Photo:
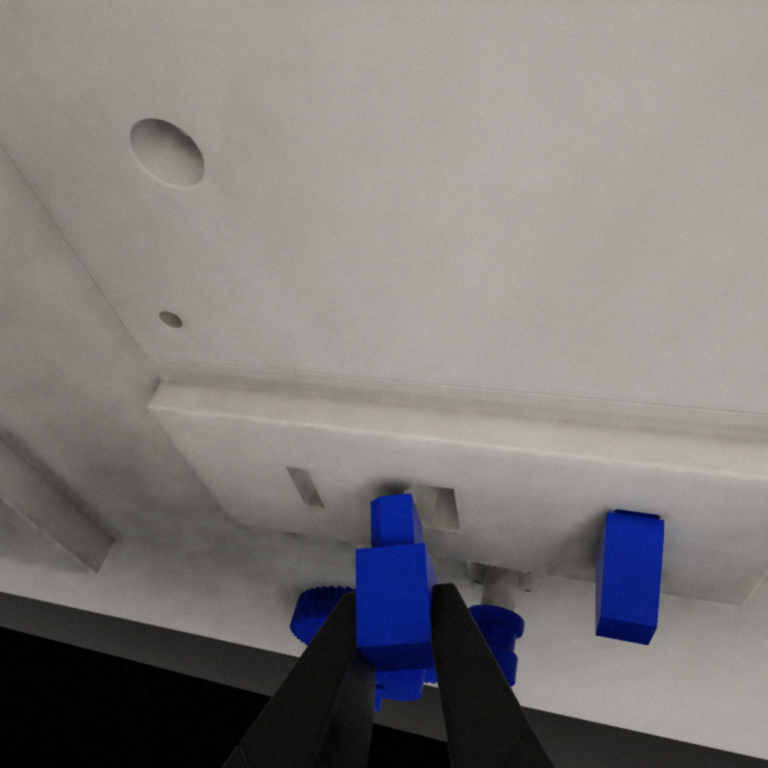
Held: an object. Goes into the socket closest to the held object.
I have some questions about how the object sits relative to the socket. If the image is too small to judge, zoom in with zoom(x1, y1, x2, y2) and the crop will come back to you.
zoom(230, 390, 560, 720)
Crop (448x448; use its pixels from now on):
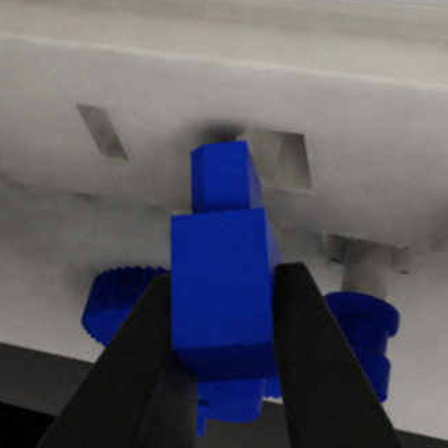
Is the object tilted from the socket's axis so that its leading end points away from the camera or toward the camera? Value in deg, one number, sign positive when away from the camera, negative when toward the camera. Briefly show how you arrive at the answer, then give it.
If it were straight, the object would be seen about 65° from end-on
It's seen about 67° from end-on
Its rear end leans 67 - 65 = 2° away from the camera, so its leading end points toward the camera
So: -2
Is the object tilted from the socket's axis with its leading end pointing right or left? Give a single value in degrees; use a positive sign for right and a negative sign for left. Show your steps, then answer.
Leading end at (226,166)
20 mm back along its center line: (232,312)
If it were straight, that would be at (191,306)
The difference has a component of 42.0 px right
At about 7.8 px/mm, that's 42.0 / 7.8 = 5.4 mm
Its rear end leans asin(5.4 / 20) = 16° that way, so its leading end points left
So: -16
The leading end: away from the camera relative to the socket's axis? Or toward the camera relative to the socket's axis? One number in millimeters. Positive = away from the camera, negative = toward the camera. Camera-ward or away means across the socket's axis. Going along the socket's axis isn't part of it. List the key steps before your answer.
Leading end at (226,166), socket at (274,161)
Gap along the axis ≈ 4.6 mm
Pushed straight in, it lands at (233,138)
Its miss has a component of 13.0 px toward the camera
Scale that way ≈ 3.07 px/mm
Offset = 13.0 / 3.07 = 4.2 mm
So: -4.2
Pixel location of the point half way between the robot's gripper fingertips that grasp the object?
(242,282)
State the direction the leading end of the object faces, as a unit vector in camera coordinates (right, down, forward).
[-0.03, -0.83, 0.56]
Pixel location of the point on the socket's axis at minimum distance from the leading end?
(267,190)
